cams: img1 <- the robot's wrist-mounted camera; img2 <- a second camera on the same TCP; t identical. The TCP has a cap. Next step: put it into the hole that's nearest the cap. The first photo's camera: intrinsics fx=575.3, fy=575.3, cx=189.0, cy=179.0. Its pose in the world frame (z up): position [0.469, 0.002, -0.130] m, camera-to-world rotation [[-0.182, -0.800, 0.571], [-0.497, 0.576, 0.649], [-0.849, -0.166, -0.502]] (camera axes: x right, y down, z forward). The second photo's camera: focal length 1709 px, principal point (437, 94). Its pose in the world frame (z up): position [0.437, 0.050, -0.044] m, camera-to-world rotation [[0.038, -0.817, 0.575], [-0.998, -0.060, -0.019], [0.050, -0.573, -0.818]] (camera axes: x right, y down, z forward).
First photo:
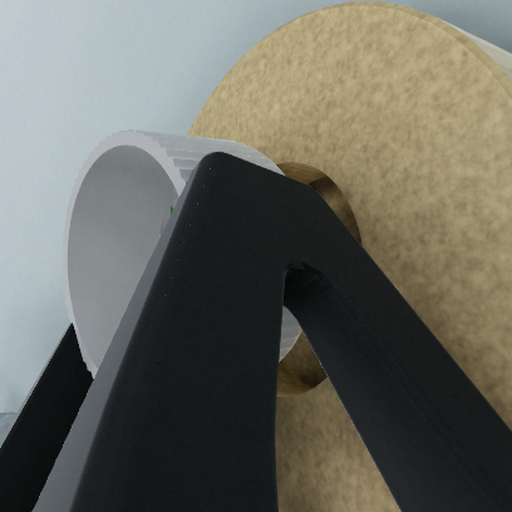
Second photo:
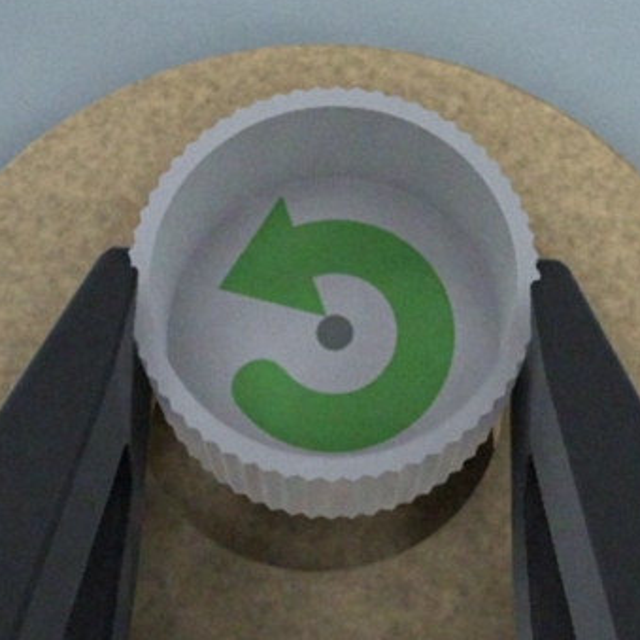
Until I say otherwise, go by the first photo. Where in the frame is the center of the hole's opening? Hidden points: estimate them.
(275, 274)
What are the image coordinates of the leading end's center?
(230, 257)
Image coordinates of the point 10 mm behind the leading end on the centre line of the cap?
(169, 261)
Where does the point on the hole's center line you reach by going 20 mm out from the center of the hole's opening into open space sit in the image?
(150, 261)
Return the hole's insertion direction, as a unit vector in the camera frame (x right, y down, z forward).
[0.85, 0.17, 0.50]
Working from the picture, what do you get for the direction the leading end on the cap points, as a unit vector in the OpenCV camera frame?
[0.80, 0.03, 0.60]
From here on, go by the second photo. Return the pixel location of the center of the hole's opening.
(321, 393)
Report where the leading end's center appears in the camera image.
(334, 338)
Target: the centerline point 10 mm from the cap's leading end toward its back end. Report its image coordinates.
(334, 302)
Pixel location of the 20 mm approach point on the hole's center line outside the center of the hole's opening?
(319, 283)
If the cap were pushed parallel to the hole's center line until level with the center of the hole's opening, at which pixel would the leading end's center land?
(334, 381)
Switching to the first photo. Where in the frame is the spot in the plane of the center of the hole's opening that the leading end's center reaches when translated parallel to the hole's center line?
(277, 263)
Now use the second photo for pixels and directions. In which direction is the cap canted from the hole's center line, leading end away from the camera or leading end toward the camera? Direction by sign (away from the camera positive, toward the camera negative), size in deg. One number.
10
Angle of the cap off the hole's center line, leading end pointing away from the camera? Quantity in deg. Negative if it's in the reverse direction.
10
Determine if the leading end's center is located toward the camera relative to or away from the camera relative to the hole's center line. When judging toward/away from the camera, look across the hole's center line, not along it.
Away
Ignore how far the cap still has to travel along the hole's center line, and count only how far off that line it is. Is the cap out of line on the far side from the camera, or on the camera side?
On the far side from the camera, 1 mm.
